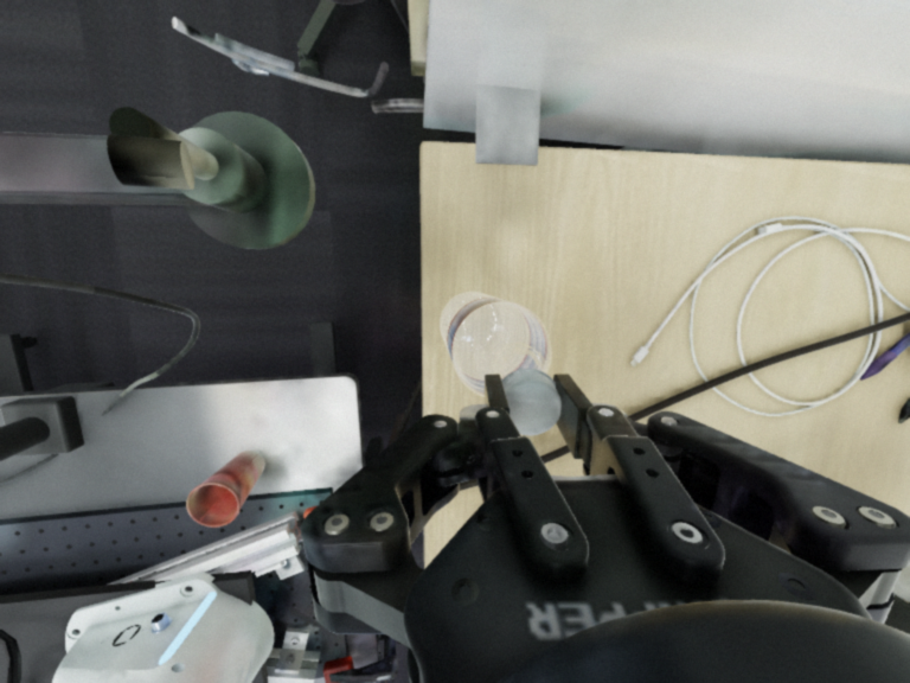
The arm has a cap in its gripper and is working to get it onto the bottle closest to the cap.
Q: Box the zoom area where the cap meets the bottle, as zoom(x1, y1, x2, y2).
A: zoom(480, 330, 600, 450)
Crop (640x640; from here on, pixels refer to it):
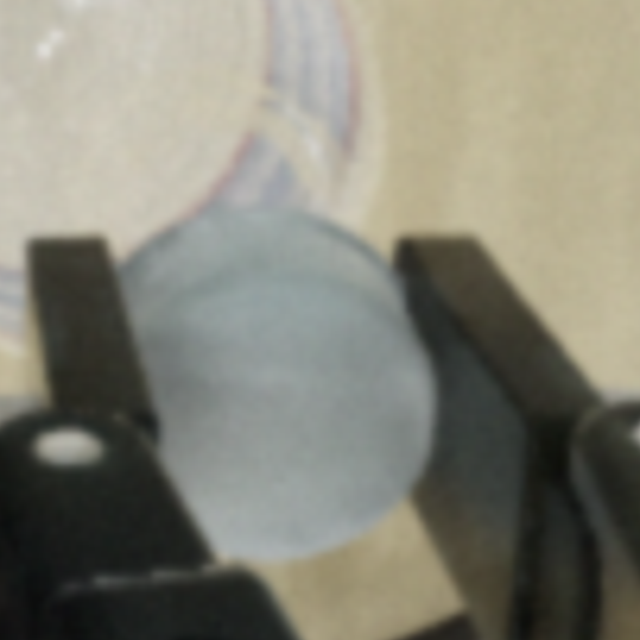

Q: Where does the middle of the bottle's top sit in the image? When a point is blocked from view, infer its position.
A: (232, 223)

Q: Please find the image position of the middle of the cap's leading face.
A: (249, 357)

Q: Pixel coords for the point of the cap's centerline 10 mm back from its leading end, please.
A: (270, 411)

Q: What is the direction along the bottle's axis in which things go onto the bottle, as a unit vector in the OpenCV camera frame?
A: [-0.11, -0.19, 0.98]

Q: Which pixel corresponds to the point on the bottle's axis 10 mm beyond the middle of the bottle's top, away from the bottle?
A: (264, 253)

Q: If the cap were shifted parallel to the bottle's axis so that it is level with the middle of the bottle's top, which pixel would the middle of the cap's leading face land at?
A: (195, 296)

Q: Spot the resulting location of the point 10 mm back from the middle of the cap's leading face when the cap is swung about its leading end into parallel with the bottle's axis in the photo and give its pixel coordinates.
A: (286, 398)

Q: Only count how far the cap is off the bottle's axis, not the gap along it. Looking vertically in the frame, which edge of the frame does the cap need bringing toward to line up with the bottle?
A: The top edge

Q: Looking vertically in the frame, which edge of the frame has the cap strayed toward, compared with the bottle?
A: The bottom edge

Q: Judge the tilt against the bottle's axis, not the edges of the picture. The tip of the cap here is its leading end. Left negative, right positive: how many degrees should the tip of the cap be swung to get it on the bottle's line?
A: -6.9°

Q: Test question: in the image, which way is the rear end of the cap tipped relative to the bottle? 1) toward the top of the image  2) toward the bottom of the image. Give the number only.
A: 2

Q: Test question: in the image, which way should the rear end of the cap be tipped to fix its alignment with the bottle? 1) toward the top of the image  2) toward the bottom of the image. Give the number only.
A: 1
